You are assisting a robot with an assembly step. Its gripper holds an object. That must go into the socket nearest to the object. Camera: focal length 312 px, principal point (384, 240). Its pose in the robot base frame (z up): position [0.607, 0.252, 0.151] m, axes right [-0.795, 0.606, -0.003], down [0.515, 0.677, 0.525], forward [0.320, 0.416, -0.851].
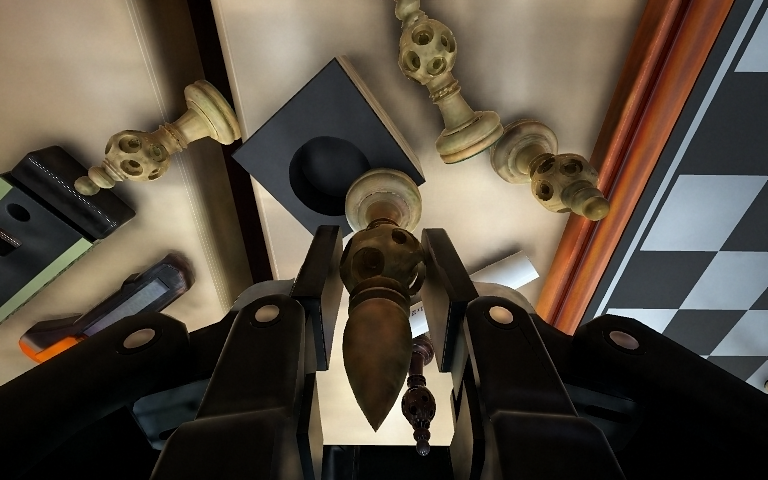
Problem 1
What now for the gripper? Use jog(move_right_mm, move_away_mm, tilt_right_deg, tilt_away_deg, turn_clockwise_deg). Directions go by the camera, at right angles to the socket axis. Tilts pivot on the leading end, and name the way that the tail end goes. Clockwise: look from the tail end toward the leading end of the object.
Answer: jog(-22.5, -5.1, 0, 0, 0)

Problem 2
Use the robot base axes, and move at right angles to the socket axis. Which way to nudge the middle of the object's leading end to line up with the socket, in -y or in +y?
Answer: -y

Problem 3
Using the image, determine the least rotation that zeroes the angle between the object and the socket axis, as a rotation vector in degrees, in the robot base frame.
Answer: [0, 0, 0]

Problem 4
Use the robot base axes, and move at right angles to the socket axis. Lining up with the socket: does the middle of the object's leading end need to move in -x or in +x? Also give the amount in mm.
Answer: +x, 11 mm

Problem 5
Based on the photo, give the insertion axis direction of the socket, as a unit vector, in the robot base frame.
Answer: [0.00, 0.00, -1.00]

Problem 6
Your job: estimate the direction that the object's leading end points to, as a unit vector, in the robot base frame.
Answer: [0.00, 0.00, -1.00]

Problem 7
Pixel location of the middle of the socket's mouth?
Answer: (331, 178)

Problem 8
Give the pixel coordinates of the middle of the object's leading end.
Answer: (383, 202)

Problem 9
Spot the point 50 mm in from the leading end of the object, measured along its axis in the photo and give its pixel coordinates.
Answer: (383, 279)

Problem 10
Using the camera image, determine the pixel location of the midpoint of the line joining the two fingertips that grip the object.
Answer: (381, 251)

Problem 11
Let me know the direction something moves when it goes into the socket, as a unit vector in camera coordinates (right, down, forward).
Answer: [0.00, -0.53, 0.85]

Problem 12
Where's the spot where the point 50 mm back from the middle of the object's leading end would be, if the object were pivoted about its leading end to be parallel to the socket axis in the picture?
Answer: (382, 279)

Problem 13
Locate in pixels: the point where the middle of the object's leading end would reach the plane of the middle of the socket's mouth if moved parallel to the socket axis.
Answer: (383, 201)
